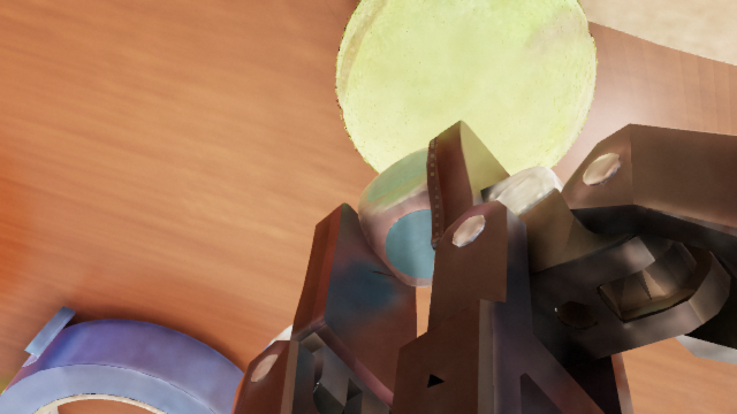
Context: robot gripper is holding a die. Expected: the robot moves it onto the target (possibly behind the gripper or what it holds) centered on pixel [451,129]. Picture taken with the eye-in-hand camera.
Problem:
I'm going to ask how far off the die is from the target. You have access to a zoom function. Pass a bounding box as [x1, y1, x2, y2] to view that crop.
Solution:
[330, 70, 560, 300]
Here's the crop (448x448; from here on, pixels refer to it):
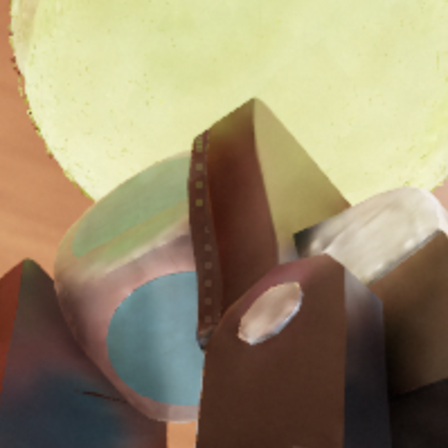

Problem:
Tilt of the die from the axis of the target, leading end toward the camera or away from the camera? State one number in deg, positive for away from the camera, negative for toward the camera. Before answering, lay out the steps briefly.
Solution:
If it were straight, the die would be seen about 30° from end-on
It's seen about 26° from end-on
Its back end leans 30 - 26 = 4° toward the camera, so its leading end points away from the camera
Answer: +4
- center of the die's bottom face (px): (196, 233)
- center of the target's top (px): (235, 116)
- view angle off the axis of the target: 26 degrees
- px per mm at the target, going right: 9.0
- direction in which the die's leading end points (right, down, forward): [0.10, -0.45, 0.89]
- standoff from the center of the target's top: 23.9 mm
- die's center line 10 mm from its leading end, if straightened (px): (184, 285)
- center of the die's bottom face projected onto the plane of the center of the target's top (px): (219, 129)
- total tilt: 6 degrees
